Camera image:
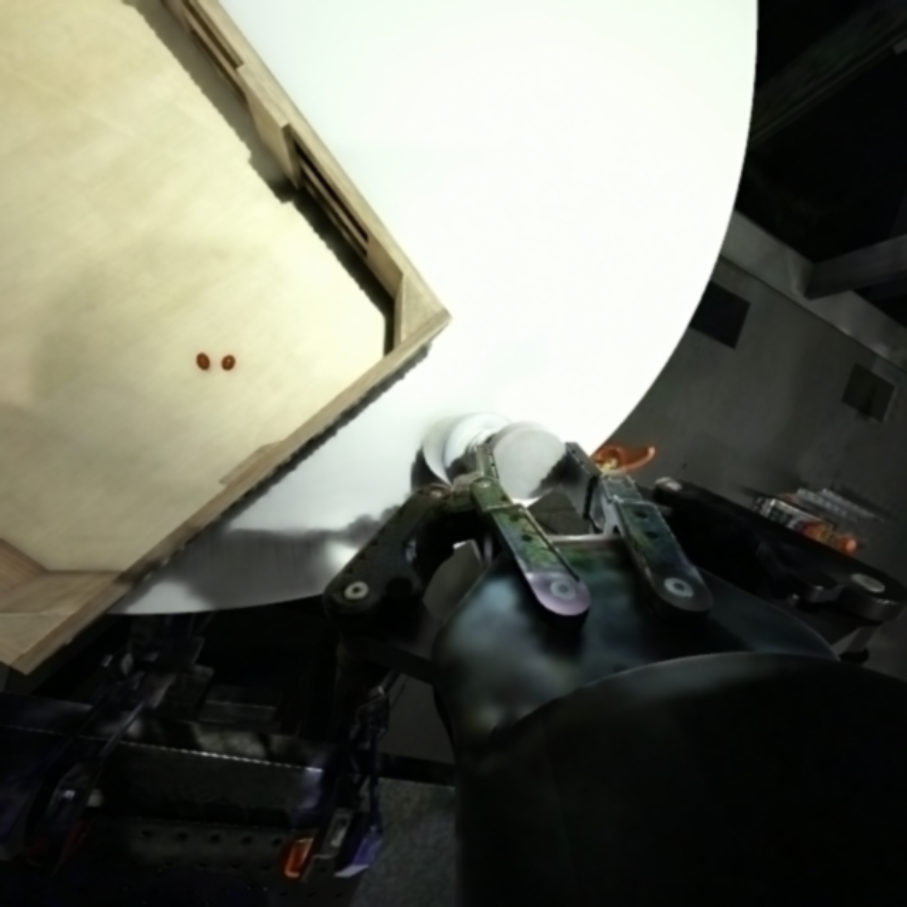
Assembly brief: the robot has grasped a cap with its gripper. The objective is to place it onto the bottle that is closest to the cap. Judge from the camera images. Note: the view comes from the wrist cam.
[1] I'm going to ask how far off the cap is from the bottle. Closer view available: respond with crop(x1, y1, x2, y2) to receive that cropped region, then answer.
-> crop(420, 370, 580, 530)
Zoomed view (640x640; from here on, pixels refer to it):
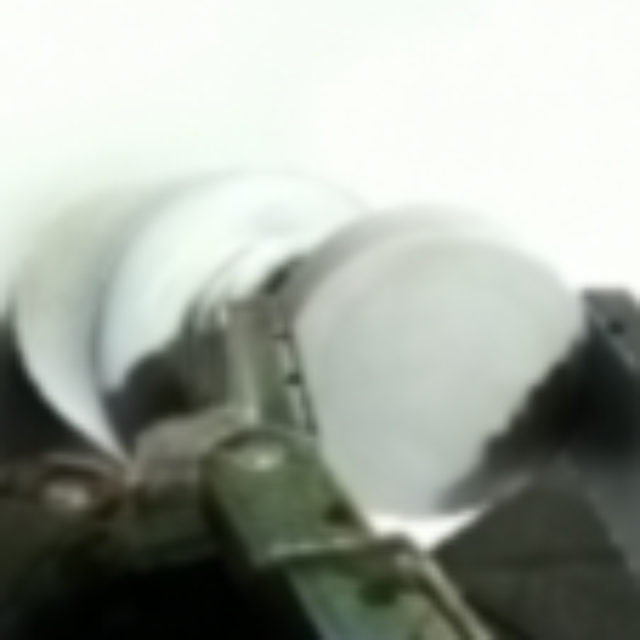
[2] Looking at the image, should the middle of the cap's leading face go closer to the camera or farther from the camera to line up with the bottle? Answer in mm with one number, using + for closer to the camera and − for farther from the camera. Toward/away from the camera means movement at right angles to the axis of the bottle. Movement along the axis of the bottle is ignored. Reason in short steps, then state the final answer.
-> Leading end at (416, 347), bottle at (338, 370)
Gap along the axis ≈ 10.5 mm
Pushed straight on, it lands at (380, 338)
Its miss has a component of 31.2 px farther from the camera
Scale that way ≈ 6.57 px/mm
Offset = 31.2 / 6.57 = 4.7 mm
Answer: 4.7
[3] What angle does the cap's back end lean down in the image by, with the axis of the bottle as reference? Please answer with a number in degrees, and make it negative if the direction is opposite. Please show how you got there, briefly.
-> Leading end at (416, 347)
10 mm back along its center line: (433, 381)
If it were straight, that would be at (455, 357)
The difference has a component of 29.5 px down in the image
At about 8.11 px/mm, that's 29.5 / 8.11 = 3.6 mm
Its back end leans asin(3.6 / 10) = 21° that way, so its leading end points up in the image
Answer: 21
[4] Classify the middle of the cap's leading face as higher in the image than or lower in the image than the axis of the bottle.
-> Higher
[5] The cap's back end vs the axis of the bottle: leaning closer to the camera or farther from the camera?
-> Closer
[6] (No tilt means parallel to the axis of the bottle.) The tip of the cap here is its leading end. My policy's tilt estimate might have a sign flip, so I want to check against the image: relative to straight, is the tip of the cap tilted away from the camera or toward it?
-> The tip is tilted away from the camera.
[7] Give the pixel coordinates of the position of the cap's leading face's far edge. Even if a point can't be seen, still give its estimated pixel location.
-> (552, 395)
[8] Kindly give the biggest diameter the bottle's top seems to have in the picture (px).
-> 254
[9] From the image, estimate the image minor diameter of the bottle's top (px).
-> 227
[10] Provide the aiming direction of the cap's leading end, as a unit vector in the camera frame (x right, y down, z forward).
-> [-0.01, -0.41, 0.91]
